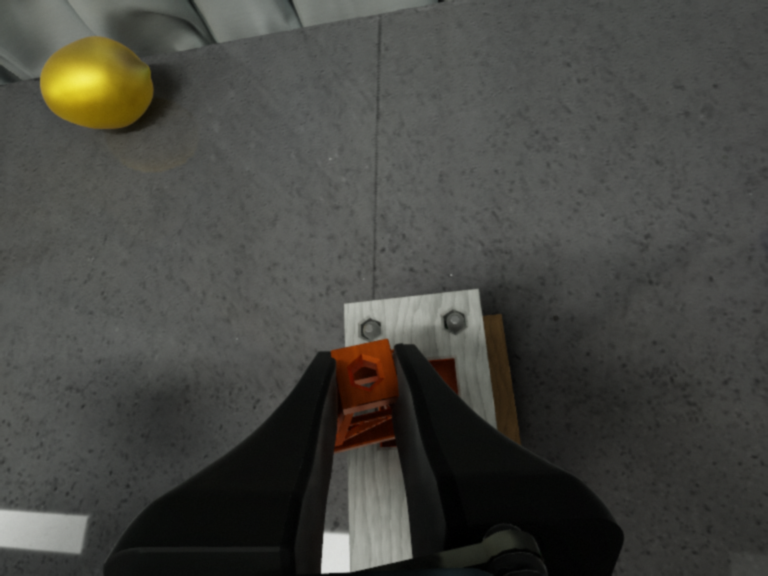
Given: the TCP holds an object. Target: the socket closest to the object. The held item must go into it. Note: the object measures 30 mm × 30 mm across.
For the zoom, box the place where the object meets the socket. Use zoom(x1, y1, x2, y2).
zoom(240, 250, 500, 510)
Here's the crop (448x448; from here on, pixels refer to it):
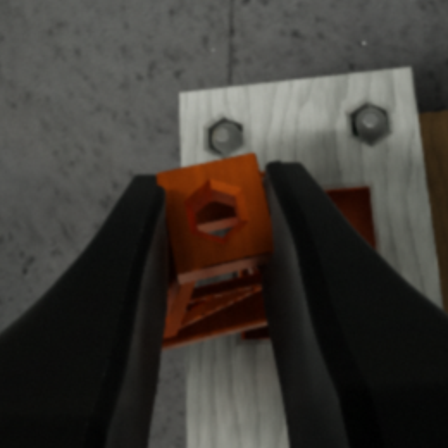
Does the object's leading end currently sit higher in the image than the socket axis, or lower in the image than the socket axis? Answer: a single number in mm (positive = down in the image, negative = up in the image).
0.2
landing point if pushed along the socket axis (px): (224, 263)
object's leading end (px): (215, 261)
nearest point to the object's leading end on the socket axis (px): (300, 259)
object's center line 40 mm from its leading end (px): (216, 212)
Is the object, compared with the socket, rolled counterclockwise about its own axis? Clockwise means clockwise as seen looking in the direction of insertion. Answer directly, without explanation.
yes
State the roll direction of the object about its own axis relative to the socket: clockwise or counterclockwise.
counterclockwise
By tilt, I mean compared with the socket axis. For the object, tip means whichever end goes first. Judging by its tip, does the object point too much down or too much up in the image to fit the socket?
down
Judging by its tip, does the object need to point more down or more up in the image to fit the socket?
up
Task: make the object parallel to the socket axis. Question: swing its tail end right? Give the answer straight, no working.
no
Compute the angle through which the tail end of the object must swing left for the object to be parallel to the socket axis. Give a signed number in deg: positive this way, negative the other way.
14
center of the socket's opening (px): (305, 261)
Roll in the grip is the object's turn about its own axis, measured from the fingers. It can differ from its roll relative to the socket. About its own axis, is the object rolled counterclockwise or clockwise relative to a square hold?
counterclockwise
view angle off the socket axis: 8°
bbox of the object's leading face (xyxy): [133, 180, 301, 352]
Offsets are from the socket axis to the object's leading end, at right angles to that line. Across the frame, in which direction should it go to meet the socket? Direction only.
right
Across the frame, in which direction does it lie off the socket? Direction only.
left
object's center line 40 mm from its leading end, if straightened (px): (153, 250)
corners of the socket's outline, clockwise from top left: (231, 194), (371, 182), (387, 336), (237, 342)
